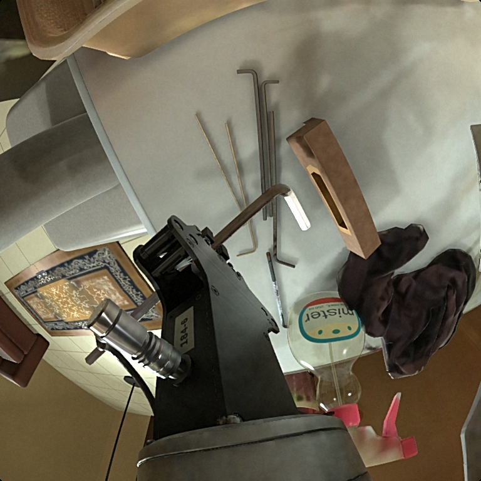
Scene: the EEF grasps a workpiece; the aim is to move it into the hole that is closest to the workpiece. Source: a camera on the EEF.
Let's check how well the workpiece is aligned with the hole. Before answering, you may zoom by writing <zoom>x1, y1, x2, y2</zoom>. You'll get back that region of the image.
<zoom>210, 120, 400, 310</zoom>
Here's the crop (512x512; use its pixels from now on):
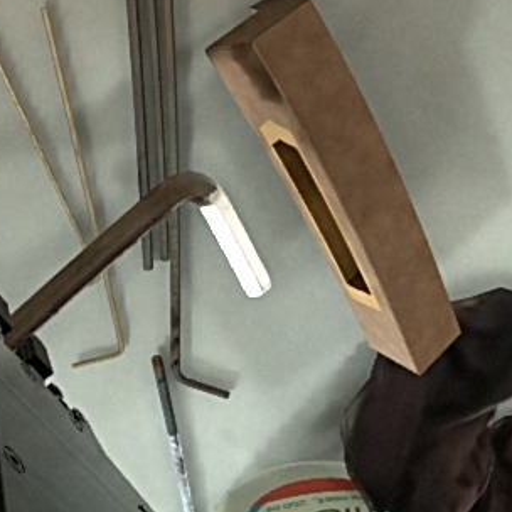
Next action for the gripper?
Tilt the workpiece's rear end 2° toward the top of the picture and 4° further from the camera, pivoting on its leading end. Shift the workpiece 0.0166 m toward the bottom of the picture and 0.0215 m nearer to the camera. Then slide it straight in.
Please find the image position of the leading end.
[238, 217]
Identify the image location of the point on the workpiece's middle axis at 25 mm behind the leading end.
[180, 270]
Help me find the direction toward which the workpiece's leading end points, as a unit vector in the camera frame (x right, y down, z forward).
[0.74, -0.67, 0.07]
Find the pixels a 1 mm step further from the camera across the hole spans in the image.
1.4
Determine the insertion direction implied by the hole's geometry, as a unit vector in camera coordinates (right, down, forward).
[0.77, -0.64, 0.00]
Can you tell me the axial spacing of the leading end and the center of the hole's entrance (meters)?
0.0121
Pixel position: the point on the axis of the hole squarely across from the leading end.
[293, 246]
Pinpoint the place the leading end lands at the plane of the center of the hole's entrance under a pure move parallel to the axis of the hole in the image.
[267, 193]
